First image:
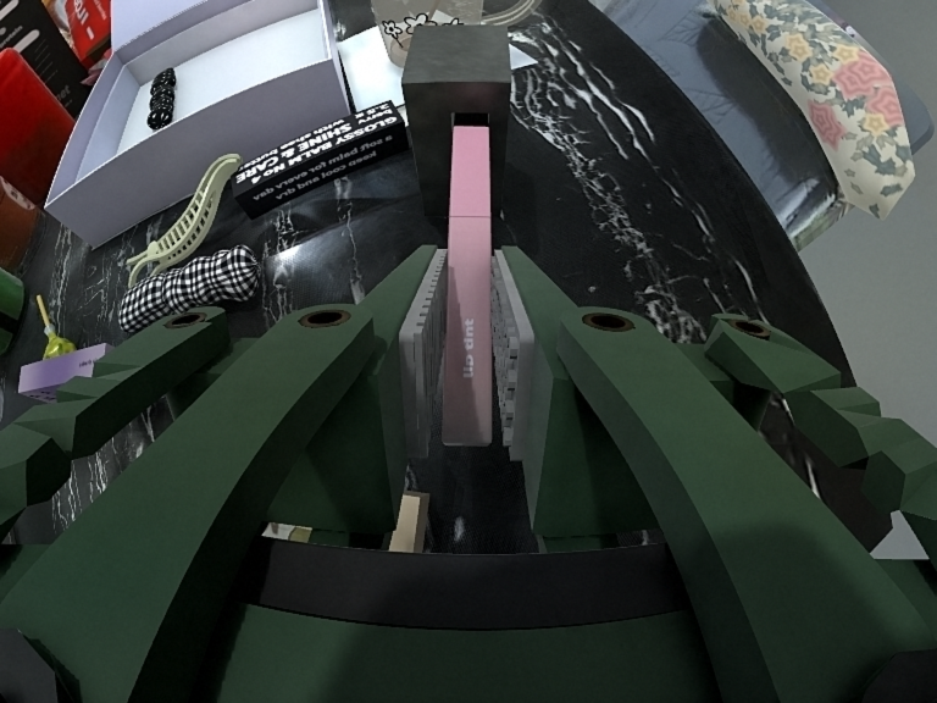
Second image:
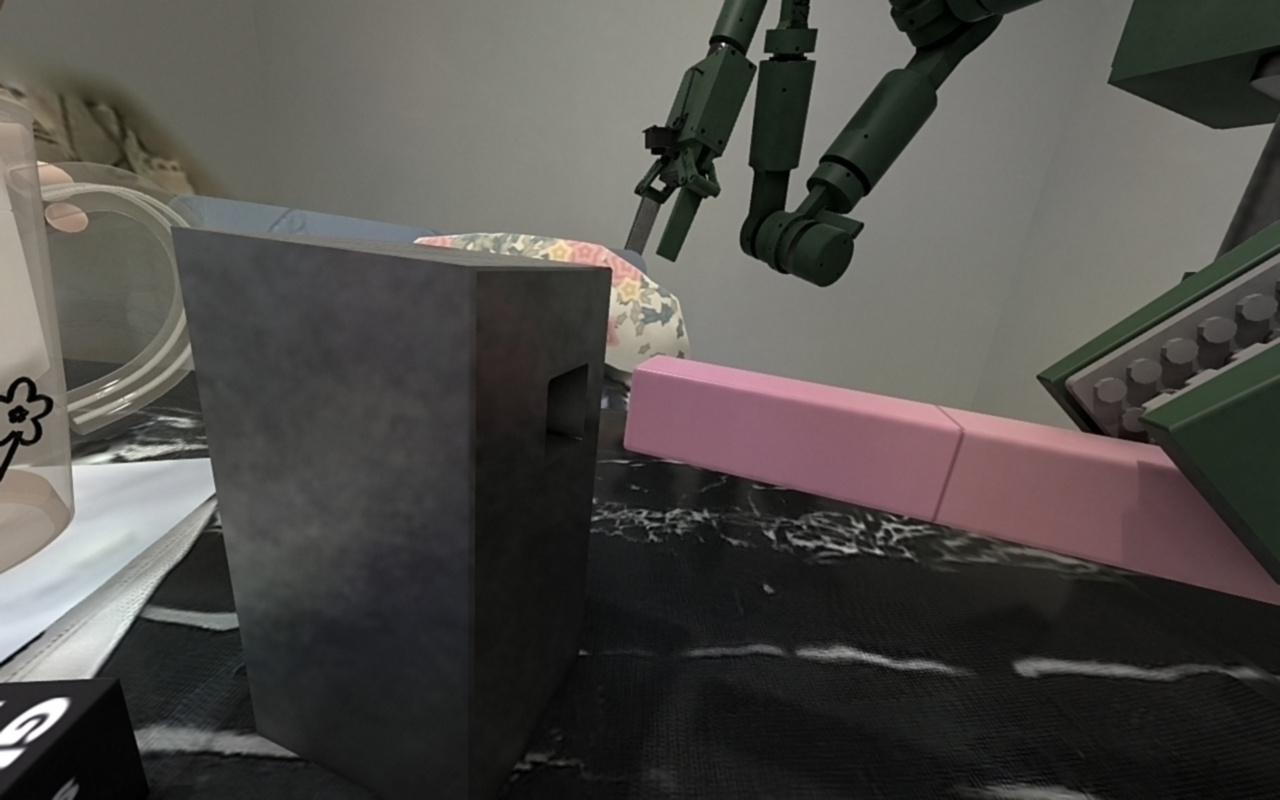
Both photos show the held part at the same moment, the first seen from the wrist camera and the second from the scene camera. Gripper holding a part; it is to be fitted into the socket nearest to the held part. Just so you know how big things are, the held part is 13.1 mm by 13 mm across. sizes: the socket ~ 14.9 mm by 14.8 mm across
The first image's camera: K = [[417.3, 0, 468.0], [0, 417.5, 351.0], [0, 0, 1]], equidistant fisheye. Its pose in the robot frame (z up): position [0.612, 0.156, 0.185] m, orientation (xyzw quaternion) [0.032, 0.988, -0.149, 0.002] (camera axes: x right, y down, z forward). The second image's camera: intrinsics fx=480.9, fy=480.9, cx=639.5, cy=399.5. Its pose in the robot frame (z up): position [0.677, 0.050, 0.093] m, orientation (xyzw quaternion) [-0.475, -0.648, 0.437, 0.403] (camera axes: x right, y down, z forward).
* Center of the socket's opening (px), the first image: (470, 126)
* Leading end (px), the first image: (470, 137)
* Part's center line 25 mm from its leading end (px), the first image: (470, 186)
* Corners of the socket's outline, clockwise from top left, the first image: (450, 112), (488, 113), (488, 138), (452, 138)
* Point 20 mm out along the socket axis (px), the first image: (468, 160)
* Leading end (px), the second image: (639, 398)
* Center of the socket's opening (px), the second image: (567, 412)
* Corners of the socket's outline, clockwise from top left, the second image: (548, 380), (588, 362), (583, 439), (543, 469)
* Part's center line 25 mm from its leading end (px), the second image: (801, 432)
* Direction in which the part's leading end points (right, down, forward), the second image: [-0.95, -0.20, 0.25]
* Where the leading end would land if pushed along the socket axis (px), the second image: (571, 385)
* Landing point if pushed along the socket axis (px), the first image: (471, 117)
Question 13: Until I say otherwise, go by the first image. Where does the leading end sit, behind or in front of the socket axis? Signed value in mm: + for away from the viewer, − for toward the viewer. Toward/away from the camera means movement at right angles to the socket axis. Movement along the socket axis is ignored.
-5
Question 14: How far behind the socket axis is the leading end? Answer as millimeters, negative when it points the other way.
-5
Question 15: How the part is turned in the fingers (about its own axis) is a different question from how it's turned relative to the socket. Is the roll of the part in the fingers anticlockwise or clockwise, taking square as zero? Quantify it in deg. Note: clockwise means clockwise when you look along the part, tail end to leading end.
0 degrees
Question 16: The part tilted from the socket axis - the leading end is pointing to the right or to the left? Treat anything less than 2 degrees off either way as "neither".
neither
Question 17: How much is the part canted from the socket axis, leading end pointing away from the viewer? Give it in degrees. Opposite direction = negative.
-1
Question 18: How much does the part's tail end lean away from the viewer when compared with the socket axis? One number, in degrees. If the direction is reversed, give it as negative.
1
